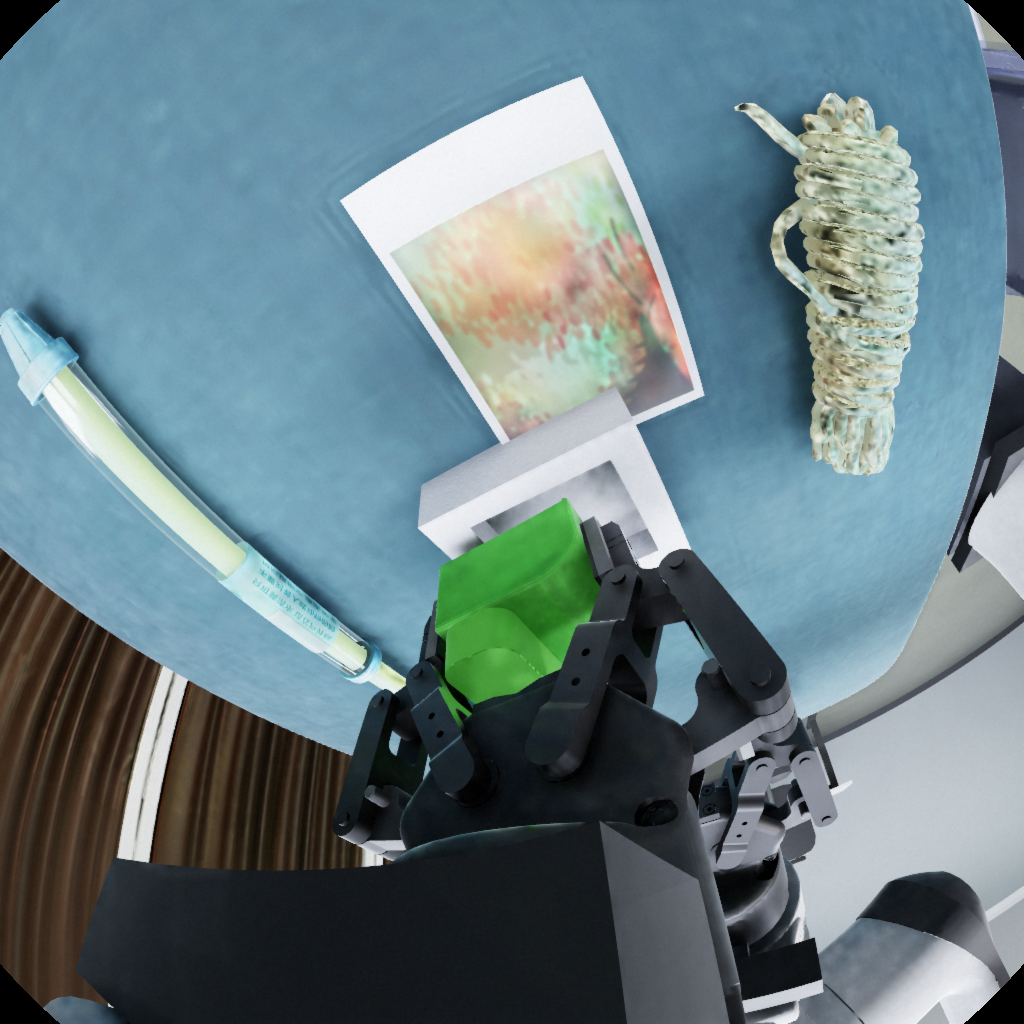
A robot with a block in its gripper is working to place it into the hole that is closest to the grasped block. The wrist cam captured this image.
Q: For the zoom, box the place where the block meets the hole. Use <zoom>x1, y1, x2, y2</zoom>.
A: <zoom>270, 360, 700, 790</zoom>
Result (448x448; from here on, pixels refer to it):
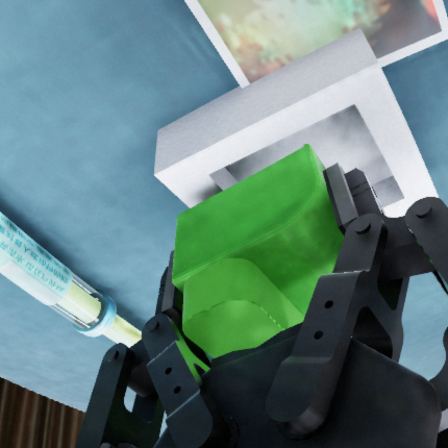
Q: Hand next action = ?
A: Tilt the block's tail end 11.3° away from the viewer, pivoting on its leading end. Shift the block 18.2 mm to the right and 7.3 mm toward the viewer. Then guide it straight in.
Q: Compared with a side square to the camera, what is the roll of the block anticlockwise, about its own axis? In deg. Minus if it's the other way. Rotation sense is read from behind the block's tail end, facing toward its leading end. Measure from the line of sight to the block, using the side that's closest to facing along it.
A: 23.2
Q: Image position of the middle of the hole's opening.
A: [314, 187]
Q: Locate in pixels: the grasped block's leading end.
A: [278, 230]
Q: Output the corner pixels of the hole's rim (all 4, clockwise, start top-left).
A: [207, 174], [354, 103], [405, 198], [282, 250]
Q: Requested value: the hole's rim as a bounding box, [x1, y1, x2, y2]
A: [207, 103, 405, 250]
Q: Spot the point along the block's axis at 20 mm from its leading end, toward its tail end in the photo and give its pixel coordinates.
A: [284, 262]
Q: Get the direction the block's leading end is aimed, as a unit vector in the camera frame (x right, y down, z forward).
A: [-0.06, -0.53, 0.84]
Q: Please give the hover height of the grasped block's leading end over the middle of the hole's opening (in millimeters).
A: 13.5
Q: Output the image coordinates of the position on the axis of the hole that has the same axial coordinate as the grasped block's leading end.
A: [319, 211]
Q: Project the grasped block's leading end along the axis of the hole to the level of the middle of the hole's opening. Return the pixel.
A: [275, 206]
